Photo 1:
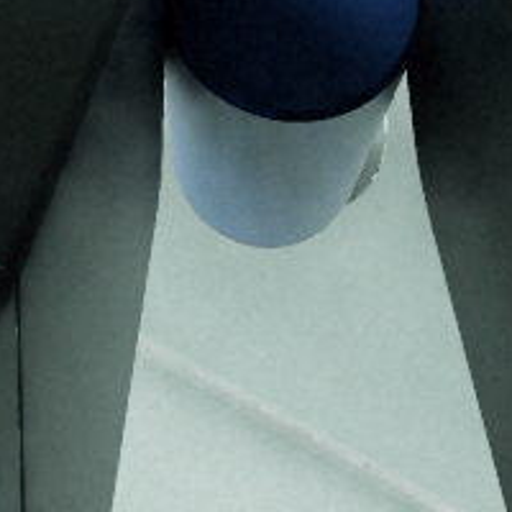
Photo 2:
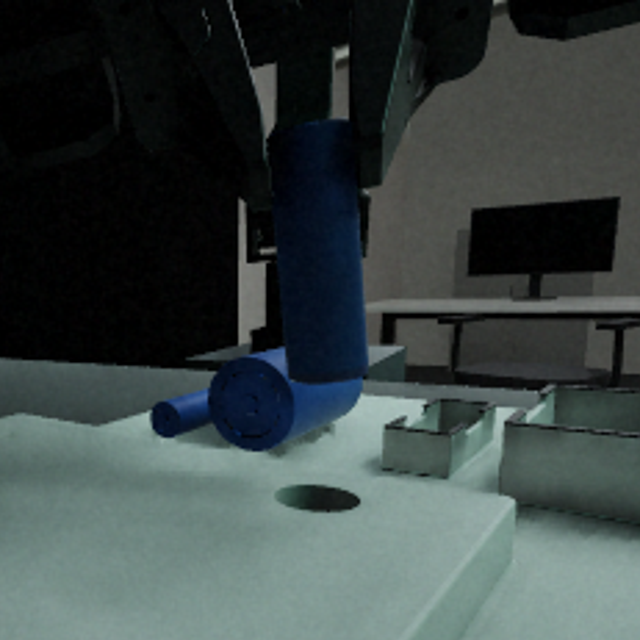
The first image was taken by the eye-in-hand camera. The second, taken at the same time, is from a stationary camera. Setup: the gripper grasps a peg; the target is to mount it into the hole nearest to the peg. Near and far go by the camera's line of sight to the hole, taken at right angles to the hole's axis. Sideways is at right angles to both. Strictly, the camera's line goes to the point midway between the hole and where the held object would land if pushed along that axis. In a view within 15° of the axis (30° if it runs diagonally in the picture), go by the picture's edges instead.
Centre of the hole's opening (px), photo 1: [299, 124]
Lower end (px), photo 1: [264, 147]
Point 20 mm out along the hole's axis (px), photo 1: [287, 89]
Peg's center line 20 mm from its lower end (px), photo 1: [273, 93]
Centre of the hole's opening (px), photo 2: [315, 497]
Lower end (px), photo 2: [327, 375]
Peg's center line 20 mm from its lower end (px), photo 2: [319, 279]
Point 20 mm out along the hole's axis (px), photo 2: [318, 402]
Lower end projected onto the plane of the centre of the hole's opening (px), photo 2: [323, 489]
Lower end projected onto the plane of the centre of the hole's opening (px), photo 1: [282, 183]

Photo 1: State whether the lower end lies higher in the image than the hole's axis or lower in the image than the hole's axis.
Lower

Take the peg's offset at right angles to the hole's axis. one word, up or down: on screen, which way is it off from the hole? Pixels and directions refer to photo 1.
down

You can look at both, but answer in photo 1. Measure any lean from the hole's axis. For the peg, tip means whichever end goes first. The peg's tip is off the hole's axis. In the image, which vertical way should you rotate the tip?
Up

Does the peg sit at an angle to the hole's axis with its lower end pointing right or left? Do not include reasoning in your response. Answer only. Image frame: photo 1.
Left

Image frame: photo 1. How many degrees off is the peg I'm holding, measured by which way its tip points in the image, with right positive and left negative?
-6°
